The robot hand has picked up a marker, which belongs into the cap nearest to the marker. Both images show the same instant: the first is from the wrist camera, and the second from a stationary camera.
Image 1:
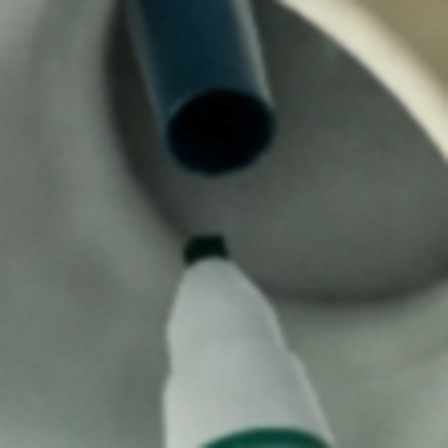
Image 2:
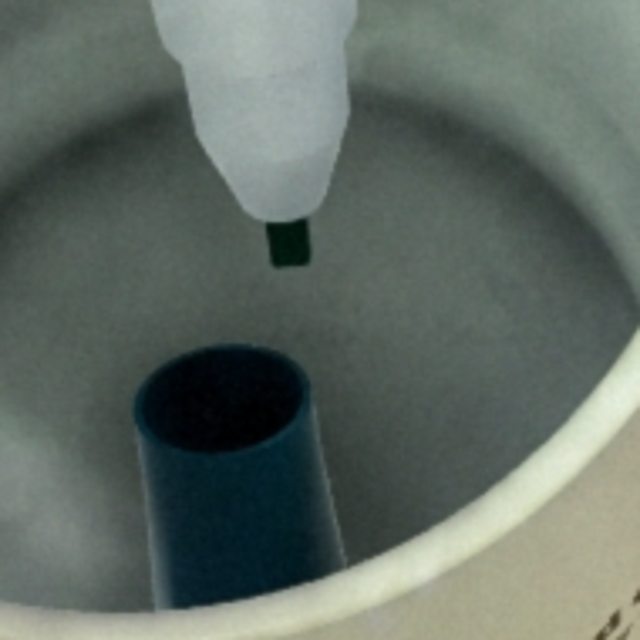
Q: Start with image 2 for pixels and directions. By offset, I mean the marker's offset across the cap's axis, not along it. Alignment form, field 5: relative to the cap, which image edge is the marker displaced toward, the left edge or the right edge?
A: Right edge
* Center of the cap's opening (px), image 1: [219, 132]
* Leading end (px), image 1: [207, 238]
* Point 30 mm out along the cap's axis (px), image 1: [261, 298]
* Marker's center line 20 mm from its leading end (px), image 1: [234, 358]
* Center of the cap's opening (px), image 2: [222, 400]
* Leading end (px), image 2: [293, 266]
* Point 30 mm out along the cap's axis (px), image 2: [175, 101]
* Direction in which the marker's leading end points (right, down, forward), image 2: [0.07, 0.78, 0.62]
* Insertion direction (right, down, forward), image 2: [0.07, 0.78, 0.63]
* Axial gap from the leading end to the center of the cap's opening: 12.3 mm
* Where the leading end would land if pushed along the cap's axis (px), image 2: [311, 386]
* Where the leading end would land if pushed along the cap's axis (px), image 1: [193, 174]
